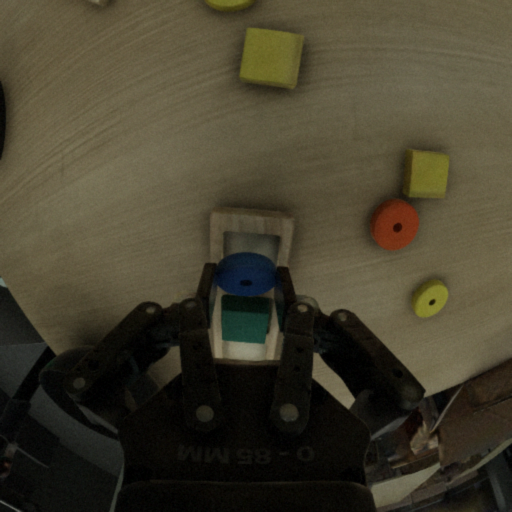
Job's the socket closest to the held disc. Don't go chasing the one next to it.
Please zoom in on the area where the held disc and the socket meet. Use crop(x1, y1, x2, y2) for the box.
crop(190, 220, 310, 340)
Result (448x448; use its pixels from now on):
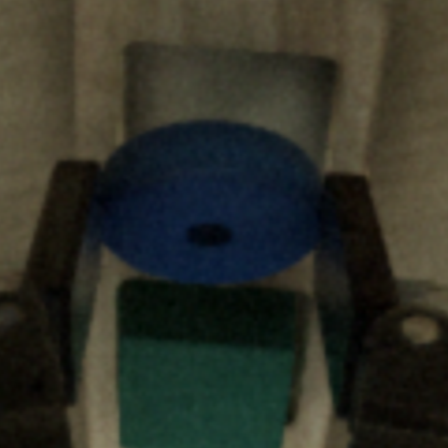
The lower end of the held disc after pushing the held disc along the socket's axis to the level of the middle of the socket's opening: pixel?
(215, 146)
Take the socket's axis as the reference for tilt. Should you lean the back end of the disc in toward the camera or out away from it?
toward
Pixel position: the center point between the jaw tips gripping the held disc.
(209, 210)
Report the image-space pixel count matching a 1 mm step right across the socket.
5.5
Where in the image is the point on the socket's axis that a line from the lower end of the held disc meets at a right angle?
(219, 184)
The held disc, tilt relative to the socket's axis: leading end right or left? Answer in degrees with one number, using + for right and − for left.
-5
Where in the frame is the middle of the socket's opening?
(224, 147)
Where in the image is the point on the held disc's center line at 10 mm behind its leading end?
(209, 233)
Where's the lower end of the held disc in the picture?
(210, 182)
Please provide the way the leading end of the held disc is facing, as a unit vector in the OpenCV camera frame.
[-0.01, -0.81, 0.59]
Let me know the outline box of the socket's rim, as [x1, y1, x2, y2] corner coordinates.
[114, 40, 346, 244]
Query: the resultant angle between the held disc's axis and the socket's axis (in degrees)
25
